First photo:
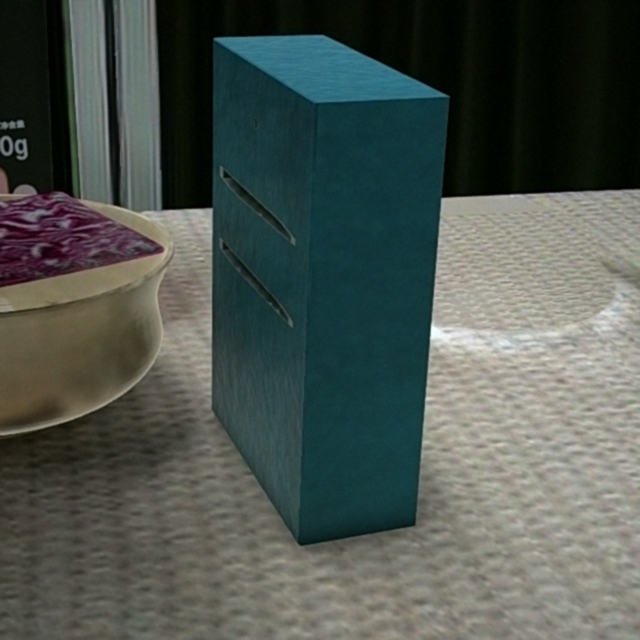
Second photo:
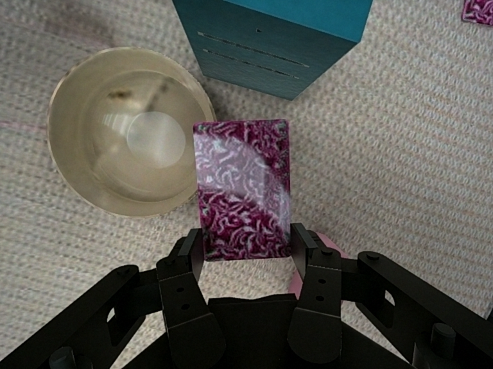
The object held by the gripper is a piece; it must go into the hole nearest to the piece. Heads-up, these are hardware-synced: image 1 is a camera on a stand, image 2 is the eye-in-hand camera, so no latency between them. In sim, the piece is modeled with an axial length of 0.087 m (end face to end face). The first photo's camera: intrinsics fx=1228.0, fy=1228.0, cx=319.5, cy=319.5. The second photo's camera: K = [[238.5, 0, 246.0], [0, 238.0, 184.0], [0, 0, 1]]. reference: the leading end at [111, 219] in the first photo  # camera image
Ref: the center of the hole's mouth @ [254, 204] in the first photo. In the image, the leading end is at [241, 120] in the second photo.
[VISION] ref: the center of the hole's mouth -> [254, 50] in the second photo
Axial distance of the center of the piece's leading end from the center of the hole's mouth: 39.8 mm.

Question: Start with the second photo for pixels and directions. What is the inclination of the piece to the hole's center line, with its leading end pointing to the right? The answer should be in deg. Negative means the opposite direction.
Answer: -17
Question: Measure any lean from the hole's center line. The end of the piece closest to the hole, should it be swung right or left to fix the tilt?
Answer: It should be swung right.
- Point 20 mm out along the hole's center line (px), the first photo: [183, 210]
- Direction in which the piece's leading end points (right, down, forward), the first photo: [0.78, -0.21, 0.58]
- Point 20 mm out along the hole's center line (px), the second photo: [245, 85]
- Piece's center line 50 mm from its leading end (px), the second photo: [245, 203]
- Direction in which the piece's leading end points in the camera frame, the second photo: [-0.05, -0.99, -0.14]
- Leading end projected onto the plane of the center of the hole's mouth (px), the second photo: [258, 51]
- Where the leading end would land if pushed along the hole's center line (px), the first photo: [257, 208]
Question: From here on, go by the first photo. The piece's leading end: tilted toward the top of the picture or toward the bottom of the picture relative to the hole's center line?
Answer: Up
